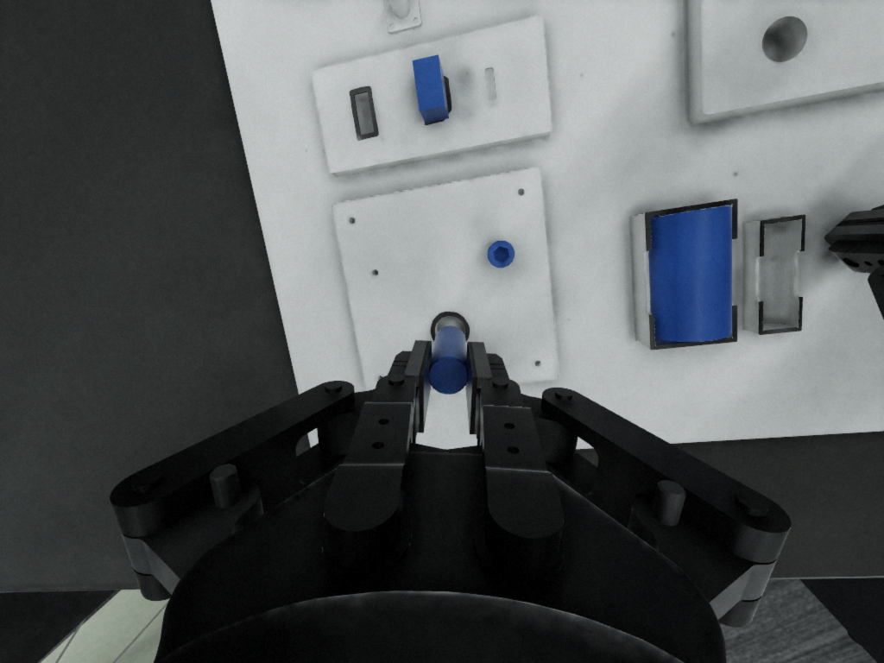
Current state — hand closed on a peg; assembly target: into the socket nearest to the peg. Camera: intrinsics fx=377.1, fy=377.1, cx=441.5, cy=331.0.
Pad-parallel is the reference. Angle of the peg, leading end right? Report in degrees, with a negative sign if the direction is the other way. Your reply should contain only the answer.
0
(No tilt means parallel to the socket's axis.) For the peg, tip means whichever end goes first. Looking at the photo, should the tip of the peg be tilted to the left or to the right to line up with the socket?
To the right.
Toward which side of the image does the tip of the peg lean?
Left
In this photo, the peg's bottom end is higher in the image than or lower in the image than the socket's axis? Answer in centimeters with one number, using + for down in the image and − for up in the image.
0.2
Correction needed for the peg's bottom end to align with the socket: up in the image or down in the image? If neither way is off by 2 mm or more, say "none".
up
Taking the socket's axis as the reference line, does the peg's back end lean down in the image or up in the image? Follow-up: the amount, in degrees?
down, 3°
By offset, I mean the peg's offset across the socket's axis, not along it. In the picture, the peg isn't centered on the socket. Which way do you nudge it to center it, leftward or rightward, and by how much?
Leftward, 2 mm
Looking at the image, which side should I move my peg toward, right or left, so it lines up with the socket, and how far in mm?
Left, 2 mm
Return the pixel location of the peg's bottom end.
(450, 340)
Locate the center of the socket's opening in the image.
(450, 331)
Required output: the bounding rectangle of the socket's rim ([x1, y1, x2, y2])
[434, 316, 465, 346]
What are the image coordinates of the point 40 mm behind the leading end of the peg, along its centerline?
(448, 366)
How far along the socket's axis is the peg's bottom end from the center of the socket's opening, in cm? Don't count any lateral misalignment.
Hard to tell when looking along the axis: roughly 0 to 2.2 cm. A side view would settle it.
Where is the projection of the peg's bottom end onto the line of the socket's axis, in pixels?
(447, 335)
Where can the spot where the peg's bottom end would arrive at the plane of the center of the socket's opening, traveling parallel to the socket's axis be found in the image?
(452, 335)
